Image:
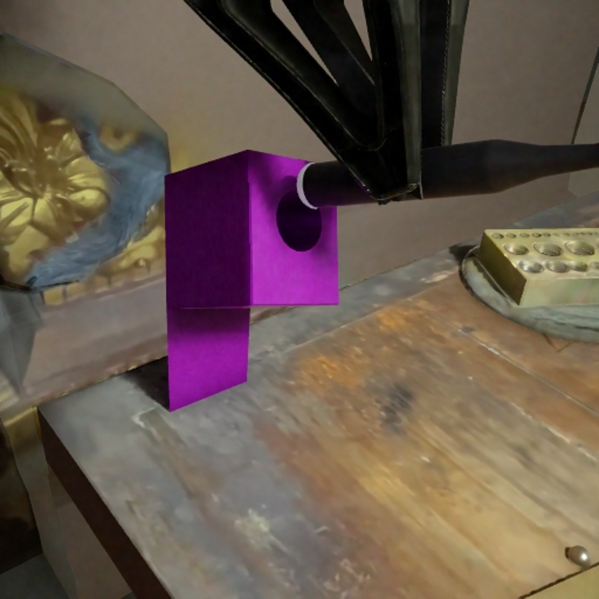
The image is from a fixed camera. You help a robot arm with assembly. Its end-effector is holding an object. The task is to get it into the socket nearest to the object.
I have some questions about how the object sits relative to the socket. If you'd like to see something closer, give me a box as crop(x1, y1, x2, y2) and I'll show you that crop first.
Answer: crop(170, 60, 390, 280)
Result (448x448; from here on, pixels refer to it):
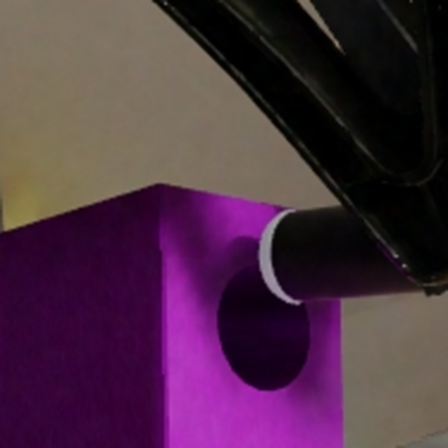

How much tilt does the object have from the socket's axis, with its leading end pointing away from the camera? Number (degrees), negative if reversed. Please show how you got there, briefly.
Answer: If it were straight, the object would be seen about 45° from end-on
It's seen about 51° from end-on
Its rear end leans 51 - 45 = 6° further from the camera, so its leading end points nearer to the camera
=> -6

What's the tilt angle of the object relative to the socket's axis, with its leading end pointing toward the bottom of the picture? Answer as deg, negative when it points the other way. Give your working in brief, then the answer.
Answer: Leading end at [280, 258]
10 mm back along its center line: [335, 252]
If it were straight, that would be at [329, 247]
The difference has a component of 6.1 px toward the bottom of the picture
At about 7.33 px/mm, that's 6.1 / 7.33 = 0.8 mm
Its rear end leans asin(0.8 / 10) = 5° that way, so its leading end points toward the top of the picture
=> -5

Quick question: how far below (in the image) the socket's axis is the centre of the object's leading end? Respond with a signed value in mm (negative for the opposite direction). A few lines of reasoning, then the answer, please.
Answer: Leading end at [280, 258], socket at [265, 328]
Gap along the axis ≈ 7.7 mm
Pushed straight in, it lands at [243, 266]
Its miss has a component of 64.6 px toward the top of the picture
Scale that way ≈ 6.81 px/mm
Offset = 64.6 / 6.81 = 9.5 mm
=> -9.5

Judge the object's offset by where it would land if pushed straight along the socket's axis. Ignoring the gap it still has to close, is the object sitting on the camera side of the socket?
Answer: Yes
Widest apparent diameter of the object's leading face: 85 px
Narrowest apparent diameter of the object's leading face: 53 px
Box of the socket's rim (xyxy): [217, 264, 310, 391]
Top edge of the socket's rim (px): [252, 264]
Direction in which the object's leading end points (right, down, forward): [-0.76, -0.03, 0.65]
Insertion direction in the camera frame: [-0.68, 0.03, 0.73]
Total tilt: 8°
